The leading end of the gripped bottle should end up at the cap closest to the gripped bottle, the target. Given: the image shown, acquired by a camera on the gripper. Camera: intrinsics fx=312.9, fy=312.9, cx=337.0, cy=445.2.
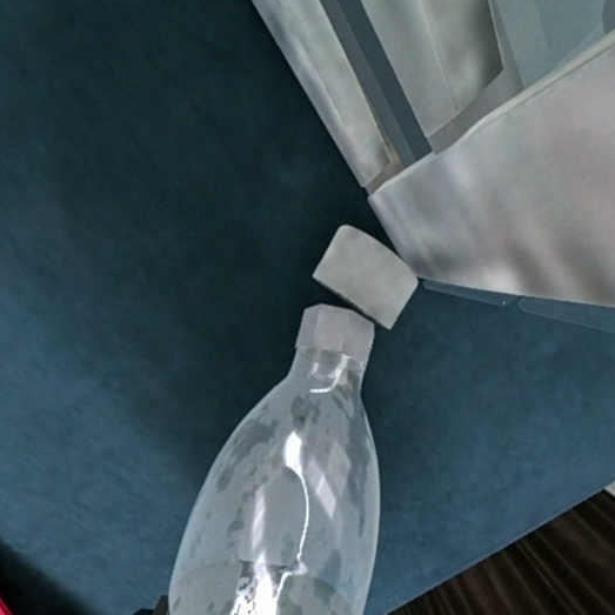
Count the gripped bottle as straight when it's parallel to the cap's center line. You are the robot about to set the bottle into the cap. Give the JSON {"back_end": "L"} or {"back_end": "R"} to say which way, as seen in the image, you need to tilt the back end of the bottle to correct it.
{"back_end": "L"}
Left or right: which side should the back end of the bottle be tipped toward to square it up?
Left
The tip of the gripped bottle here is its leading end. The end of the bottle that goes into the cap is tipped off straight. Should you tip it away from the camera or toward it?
toward
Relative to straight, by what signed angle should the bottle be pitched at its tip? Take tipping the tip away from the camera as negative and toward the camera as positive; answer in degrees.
+22°
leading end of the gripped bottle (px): (340, 322)
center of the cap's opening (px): (352, 303)
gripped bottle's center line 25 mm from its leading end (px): (323, 389)
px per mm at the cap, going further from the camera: 0.1
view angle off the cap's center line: 88°
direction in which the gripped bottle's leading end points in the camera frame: [0.25, -0.97, -0.02]
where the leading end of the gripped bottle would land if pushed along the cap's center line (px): (351, 303)
